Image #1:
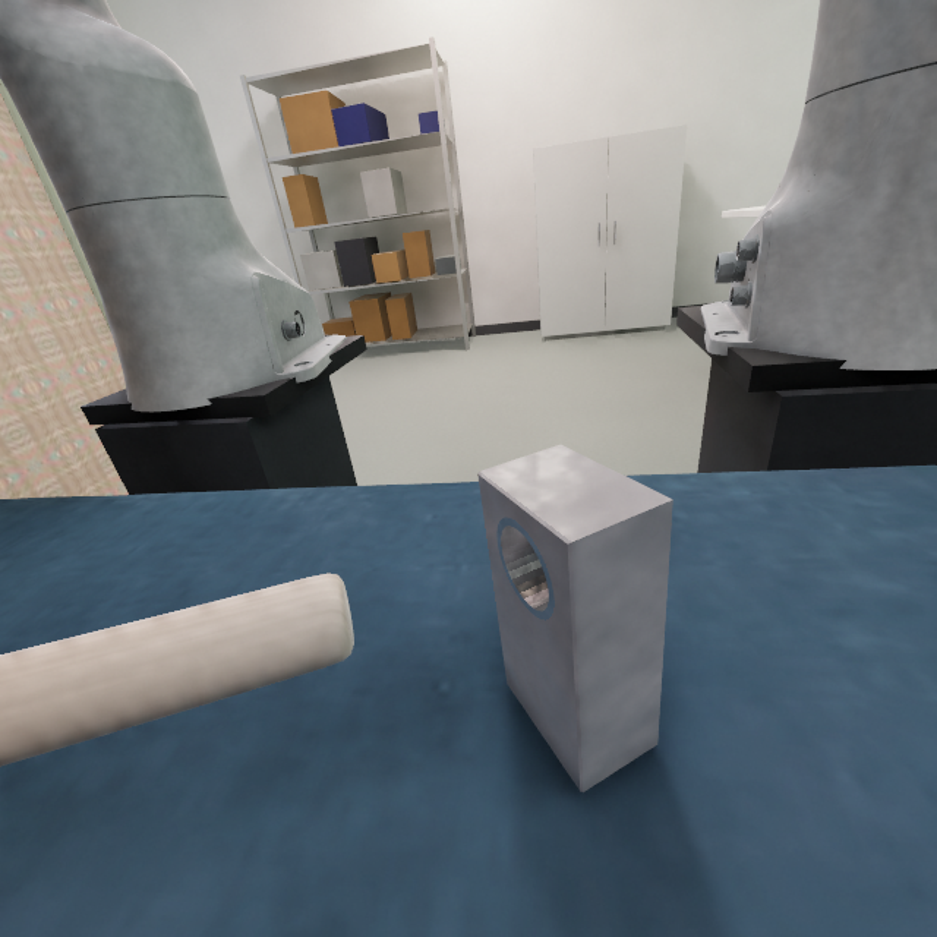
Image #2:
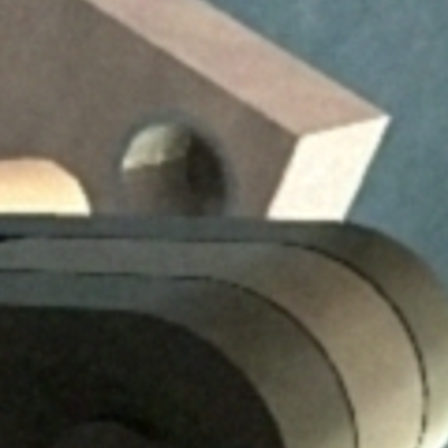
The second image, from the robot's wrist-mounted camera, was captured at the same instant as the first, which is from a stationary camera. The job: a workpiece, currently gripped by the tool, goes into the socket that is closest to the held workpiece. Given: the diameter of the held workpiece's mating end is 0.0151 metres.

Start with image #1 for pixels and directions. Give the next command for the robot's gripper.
Swing the workpiece's rear end 8° down in the image and 4° towards the camera, pivoting on its leading end. Move the workpiece 0.0045 m down in the image. Then push it straight in.
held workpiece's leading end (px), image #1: x=348, y=612
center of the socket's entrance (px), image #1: x=523, y=568
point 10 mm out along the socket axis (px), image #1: x=476, y=587
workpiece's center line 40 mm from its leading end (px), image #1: x=75, y=682
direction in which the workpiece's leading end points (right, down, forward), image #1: [0.95, -0.19, 0.24]
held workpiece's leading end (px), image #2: x=44, y=217
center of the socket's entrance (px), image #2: x=173, y=185
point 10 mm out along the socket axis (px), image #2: x=127, y=196
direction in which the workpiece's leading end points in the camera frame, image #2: [0.61, -0.03, 0.79]
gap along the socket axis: 0.0323 m
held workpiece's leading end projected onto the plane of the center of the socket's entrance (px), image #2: x=200, y=179
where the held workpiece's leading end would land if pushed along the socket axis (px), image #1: x=513, y=546

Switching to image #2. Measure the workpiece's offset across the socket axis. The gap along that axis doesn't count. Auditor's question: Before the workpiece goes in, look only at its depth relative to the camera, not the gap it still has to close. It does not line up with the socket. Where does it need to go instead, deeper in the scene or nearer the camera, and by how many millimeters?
Deeper in the scene, 4.5 mm

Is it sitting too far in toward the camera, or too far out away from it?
Too far in toward the camera

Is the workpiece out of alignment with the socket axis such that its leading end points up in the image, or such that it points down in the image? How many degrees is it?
down, 4°

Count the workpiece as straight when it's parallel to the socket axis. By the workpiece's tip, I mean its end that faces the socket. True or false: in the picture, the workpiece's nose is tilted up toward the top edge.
False
